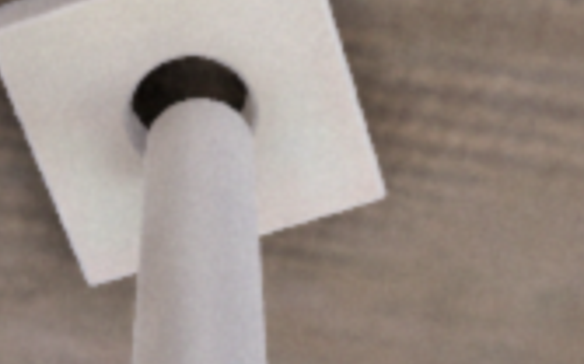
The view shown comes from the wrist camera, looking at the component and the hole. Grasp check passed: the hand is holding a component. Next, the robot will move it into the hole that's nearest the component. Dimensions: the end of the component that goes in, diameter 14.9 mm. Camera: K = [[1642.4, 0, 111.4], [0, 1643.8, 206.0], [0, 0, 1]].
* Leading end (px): [199, 146]
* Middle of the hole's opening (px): [191, 115]
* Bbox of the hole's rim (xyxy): [129, 58, 253, 170]
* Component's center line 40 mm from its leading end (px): [203, 303]
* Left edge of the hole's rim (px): [129, 122]
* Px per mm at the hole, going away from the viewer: 6.5
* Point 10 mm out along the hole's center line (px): [194, 147]
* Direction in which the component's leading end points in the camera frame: [0.03, -0.49, 0.87]
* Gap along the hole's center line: 3.4 mm
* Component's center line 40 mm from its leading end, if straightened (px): [217, 299]
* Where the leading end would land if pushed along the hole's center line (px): [198, 135]
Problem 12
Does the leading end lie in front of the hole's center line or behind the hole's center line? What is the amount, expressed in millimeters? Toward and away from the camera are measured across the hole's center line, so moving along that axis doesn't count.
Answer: Behind, 3.3 mm
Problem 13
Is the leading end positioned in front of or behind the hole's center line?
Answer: Behind
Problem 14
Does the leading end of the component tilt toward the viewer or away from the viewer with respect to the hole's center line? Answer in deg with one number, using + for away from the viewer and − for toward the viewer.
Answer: -0.4
